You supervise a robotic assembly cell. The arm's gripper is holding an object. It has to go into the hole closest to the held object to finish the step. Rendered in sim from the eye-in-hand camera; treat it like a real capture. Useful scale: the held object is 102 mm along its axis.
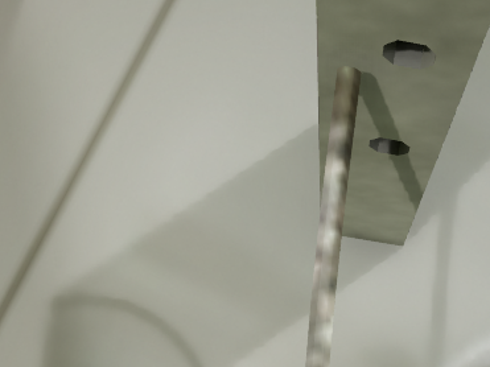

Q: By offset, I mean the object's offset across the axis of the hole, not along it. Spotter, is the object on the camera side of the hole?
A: No
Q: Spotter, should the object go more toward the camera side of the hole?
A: Yes
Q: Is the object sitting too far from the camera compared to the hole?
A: Yes
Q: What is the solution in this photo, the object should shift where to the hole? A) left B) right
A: B
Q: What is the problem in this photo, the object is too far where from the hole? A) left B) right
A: A
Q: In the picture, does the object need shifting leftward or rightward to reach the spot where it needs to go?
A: It needs shifting rightward.
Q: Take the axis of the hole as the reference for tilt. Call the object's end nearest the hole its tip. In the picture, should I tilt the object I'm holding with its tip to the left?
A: No
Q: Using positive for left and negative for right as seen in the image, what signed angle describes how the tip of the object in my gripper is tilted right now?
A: 6°
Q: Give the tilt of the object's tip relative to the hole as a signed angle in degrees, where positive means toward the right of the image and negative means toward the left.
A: -6°
